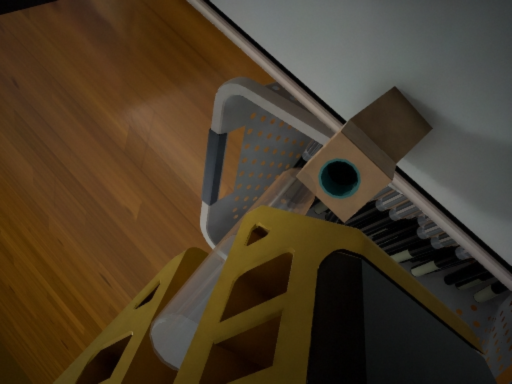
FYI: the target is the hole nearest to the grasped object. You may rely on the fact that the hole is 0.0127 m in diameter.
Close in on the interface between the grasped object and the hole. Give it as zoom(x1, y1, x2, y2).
zoom(230, 50, 390, 210)
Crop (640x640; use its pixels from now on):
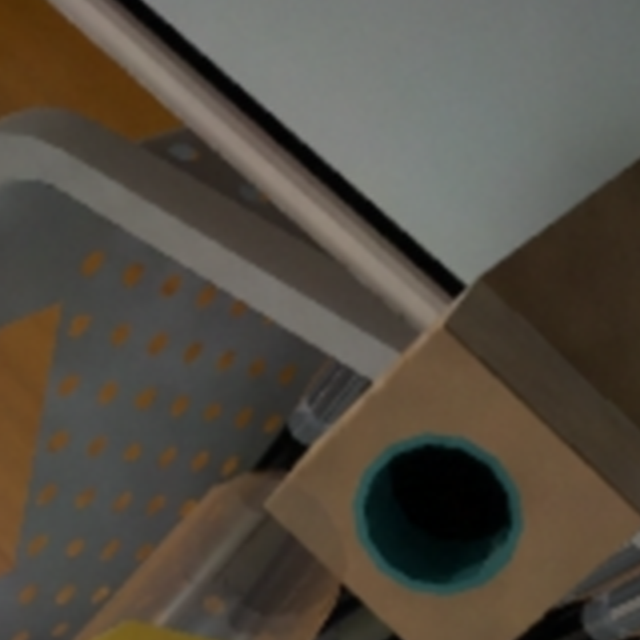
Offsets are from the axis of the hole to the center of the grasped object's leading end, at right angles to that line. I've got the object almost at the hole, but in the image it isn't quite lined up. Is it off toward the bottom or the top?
top
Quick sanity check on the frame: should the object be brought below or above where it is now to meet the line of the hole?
Below
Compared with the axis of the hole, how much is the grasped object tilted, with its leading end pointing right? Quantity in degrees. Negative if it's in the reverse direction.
0
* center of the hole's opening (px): [436, 515]
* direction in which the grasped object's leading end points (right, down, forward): [0.32, -0.33, 0.89]
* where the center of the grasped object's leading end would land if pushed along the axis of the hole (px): [363, 424]
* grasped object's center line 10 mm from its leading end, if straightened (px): [235, 591]
